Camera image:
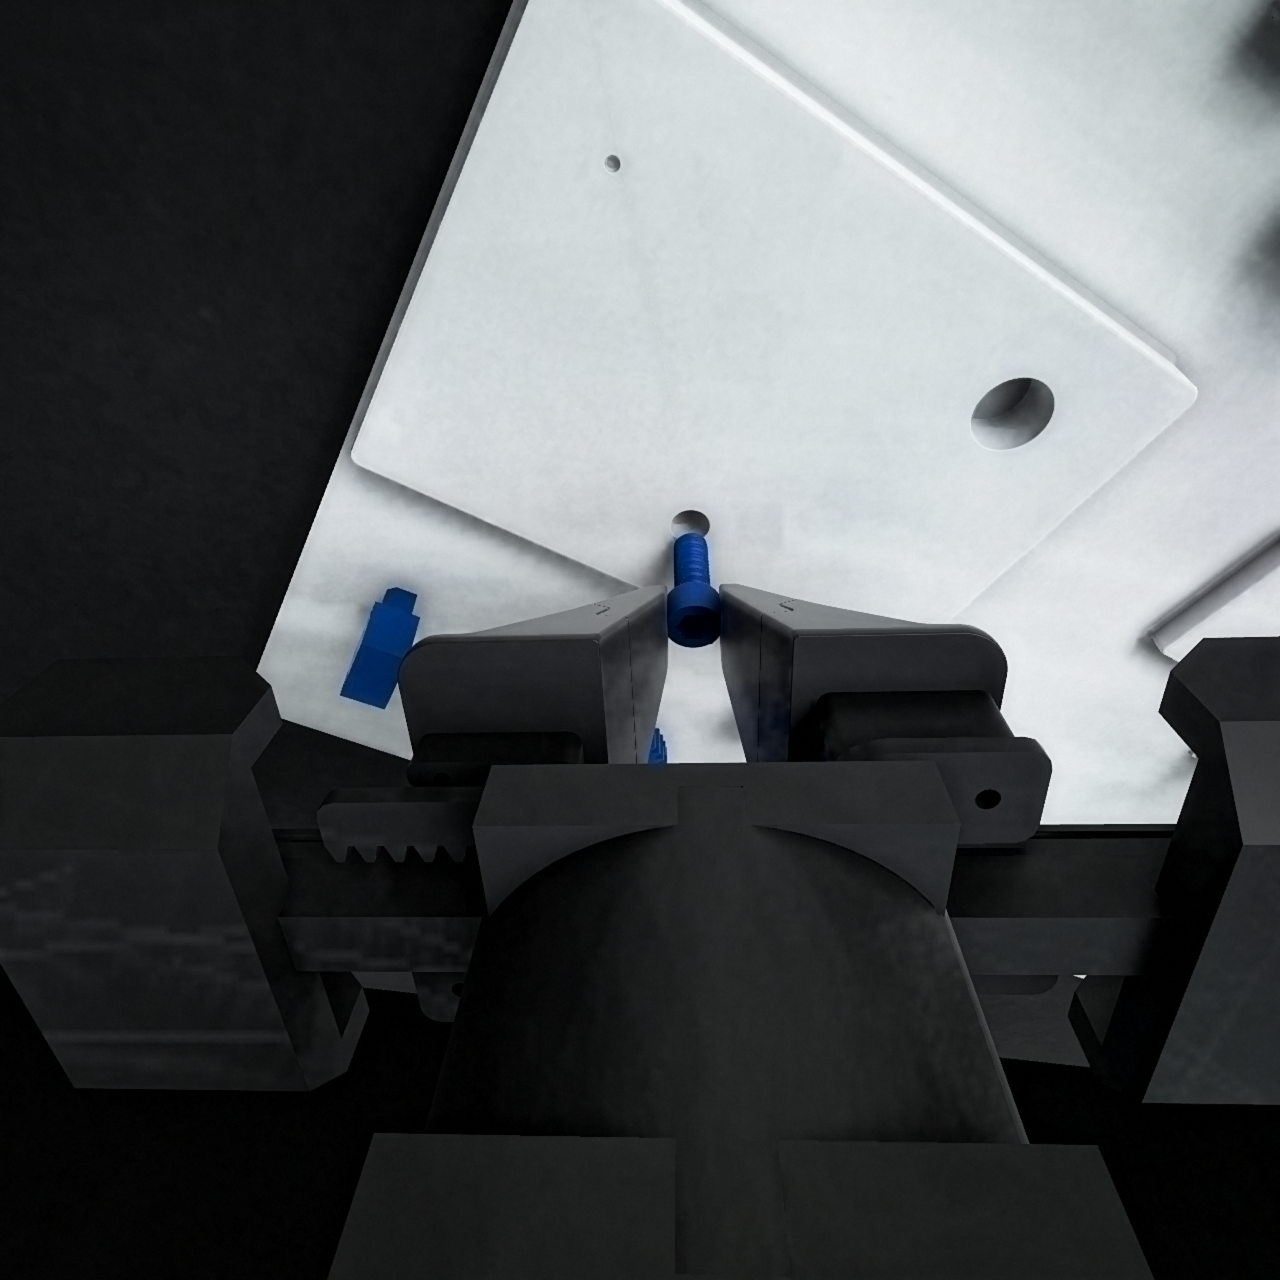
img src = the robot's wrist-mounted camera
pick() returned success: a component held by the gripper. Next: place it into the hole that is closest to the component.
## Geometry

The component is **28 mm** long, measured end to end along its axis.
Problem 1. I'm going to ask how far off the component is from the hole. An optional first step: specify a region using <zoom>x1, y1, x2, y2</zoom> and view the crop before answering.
<zoom>600, 470, 770, 640</zoom>
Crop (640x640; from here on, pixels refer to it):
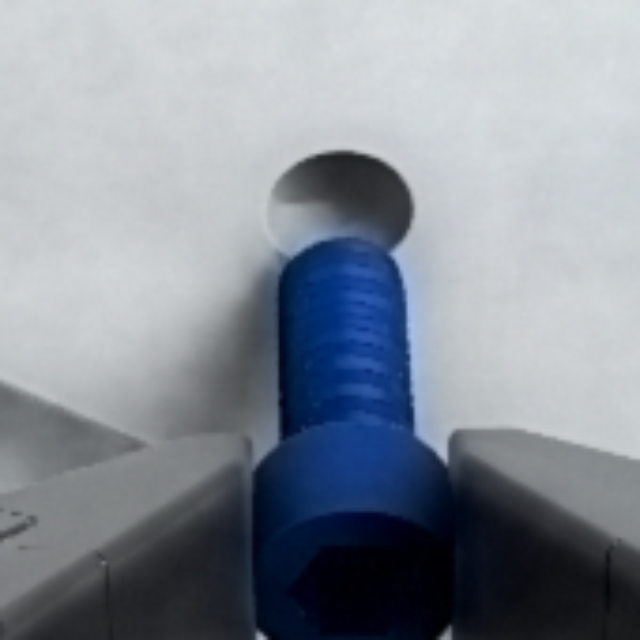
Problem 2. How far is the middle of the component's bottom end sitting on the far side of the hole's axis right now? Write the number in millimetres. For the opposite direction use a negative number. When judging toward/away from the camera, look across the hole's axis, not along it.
4
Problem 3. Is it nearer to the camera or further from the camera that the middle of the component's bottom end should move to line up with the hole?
nearer
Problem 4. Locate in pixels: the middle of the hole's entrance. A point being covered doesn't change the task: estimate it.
(338, 213)
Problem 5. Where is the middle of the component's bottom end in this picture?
(340, 288)
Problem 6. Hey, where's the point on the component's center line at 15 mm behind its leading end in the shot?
(347, 442)
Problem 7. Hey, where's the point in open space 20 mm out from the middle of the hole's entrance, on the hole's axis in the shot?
(354, 418)
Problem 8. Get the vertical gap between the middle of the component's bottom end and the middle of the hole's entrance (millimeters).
2
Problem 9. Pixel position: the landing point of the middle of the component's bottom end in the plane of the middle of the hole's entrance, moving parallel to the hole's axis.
(339, 270)
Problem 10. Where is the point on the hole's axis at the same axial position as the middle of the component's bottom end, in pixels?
(340, 231)
